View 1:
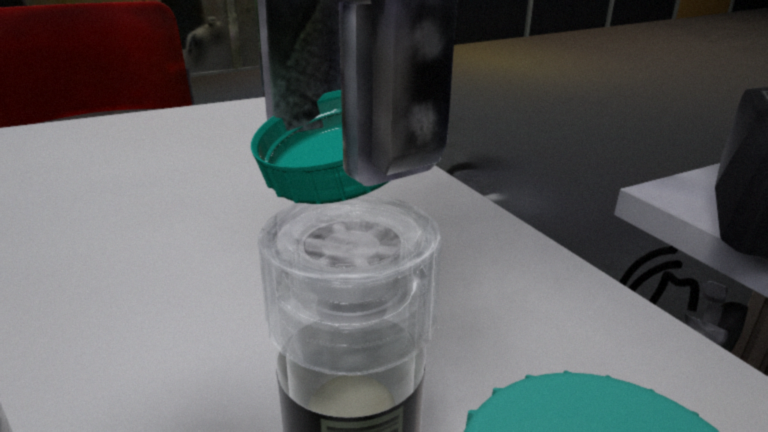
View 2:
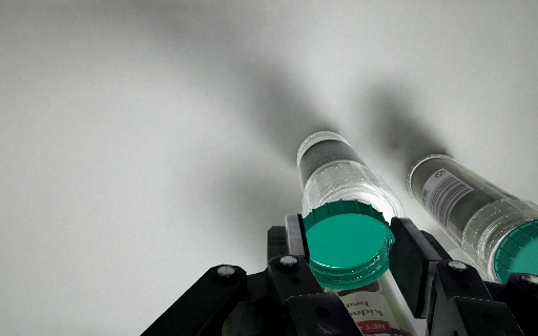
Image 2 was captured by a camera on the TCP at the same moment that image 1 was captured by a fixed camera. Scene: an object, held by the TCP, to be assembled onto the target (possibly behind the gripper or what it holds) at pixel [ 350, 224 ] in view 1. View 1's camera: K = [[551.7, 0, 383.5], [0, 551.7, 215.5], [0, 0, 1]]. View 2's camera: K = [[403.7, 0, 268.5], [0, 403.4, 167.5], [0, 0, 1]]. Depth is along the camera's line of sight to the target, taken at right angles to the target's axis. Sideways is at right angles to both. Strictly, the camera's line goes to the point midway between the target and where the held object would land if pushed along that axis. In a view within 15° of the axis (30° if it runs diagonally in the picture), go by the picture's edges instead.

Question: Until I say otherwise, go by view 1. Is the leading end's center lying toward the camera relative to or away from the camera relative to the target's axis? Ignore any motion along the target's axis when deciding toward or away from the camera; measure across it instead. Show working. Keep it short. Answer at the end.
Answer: View 1: leading end at (342, 163), target at (350, 224)
View 2: leading end at (341, 234), target at (356, 228)
Let g be the gap along the axis, d the offset away from view 1's camera, and s the offset to the right in view 1
s ≈ -1.9 mm
In view 1 it looks 15.8 mm out along the axis: 0.88 g + 0.47 d = 15.8
In view 2 it looks -0.1 mm out along the axis: 0.45 g - 0.74 d - 0.5 s = -0.1
Solving: g = 13.0 mm, d = 9.3 mm
Final answer: away
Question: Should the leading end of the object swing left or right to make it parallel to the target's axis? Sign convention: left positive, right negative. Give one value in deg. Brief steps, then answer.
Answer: Leading end at (342, 163)
10 mm back along its center line: (332, 129)
If it were straight, that would be at (341, 126)
The difference has a component of 9.0 px left
At about 4.01 px/mm, that's 9.0 / 4.01 = 2.2 mm
Its back end leans asin(2.2 / 10) = 13° that way, so its leading end points right
Final answer: 13
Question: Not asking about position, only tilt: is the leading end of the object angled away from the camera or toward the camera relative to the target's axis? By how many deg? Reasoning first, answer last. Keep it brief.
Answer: If it were straight, the object would be seen about 68° from end-on
It's seen about 61° from end-on
Its back end leans 68 - 61 = 7° toward the camera, so its leading end points away from the camera
Final answer: away, 7°
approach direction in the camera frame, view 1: [-0.01, 0.89, 0.46]
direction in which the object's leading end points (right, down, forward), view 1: [0.20, 0.79, 0.58]
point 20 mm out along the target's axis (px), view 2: (365, 249)
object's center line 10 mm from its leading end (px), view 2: (345, 251)
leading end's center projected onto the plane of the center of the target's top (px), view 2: (337, 222)
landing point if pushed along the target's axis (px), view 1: (343, 208)
